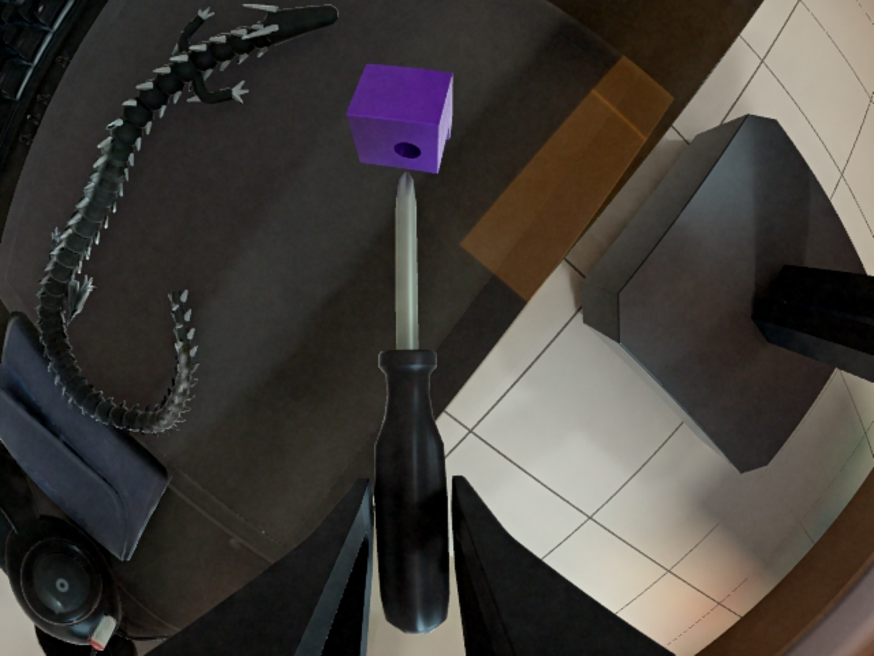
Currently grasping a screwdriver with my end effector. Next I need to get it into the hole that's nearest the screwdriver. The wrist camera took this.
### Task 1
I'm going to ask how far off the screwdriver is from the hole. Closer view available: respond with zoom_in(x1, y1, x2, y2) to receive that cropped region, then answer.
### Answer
zoom_in(340, 80, 500, 240)
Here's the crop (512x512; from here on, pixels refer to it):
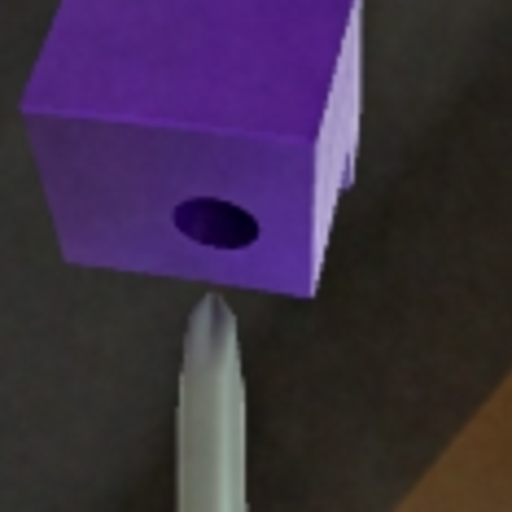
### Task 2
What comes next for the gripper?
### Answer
Tilt the screwdriver's tail end 13° to the left, pivoting on its leading end. Move the screwdriver 1.3 mm to the left and 8.5 mm toward the viewer. Then guide it straight in.
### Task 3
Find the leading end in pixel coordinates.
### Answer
(211, 295)
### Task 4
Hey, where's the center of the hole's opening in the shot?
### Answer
(215, 224)
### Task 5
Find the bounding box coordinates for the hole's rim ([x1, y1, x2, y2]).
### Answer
[172, 197, 260, 249]
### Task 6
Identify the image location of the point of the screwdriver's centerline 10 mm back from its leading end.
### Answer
(211, 391)
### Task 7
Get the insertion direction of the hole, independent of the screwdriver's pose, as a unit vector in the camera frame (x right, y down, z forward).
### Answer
[0.19, -0.97, 0.17]
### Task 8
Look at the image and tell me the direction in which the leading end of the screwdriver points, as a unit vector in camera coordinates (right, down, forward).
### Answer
[-0.03, -0.99, 0.15]
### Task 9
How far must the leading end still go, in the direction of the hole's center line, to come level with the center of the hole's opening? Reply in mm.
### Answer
2.2 mm
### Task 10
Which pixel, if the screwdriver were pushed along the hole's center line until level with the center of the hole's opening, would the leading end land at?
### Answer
(217, 275)
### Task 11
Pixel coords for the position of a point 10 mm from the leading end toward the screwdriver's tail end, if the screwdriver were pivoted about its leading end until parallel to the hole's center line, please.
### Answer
(187, 388)
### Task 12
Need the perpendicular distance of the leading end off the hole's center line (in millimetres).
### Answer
8.6
